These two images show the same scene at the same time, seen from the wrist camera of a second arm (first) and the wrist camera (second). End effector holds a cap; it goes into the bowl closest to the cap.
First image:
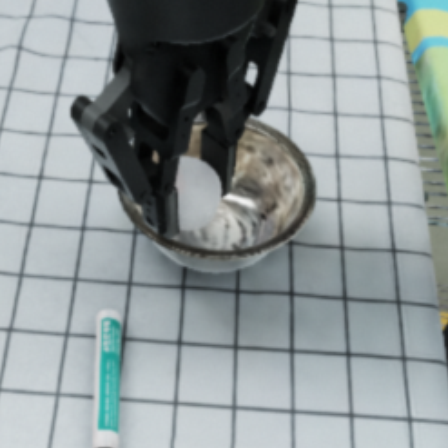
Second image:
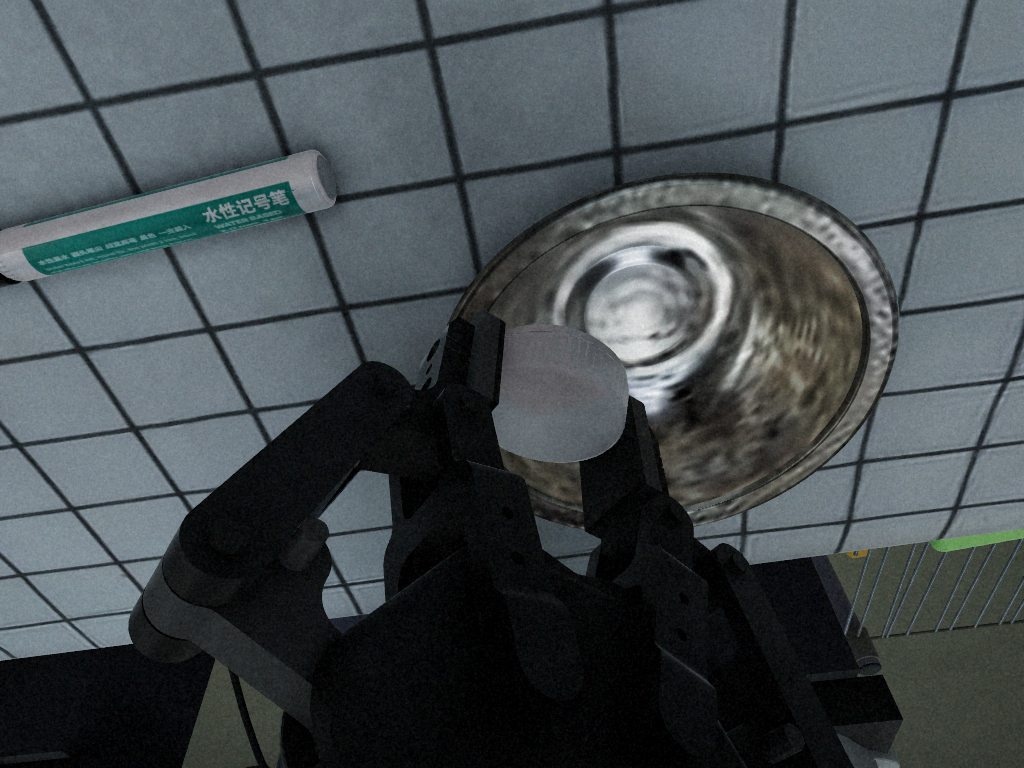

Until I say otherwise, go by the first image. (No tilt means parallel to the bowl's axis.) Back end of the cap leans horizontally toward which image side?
Right
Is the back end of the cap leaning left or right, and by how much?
Right, 8°
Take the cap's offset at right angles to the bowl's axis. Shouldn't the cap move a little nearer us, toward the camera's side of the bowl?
No
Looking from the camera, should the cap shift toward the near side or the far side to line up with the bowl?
Far side
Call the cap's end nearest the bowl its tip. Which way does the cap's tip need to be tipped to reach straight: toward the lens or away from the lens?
Toward the lens, by 14°.
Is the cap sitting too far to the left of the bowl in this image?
Yes
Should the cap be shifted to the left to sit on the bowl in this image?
No
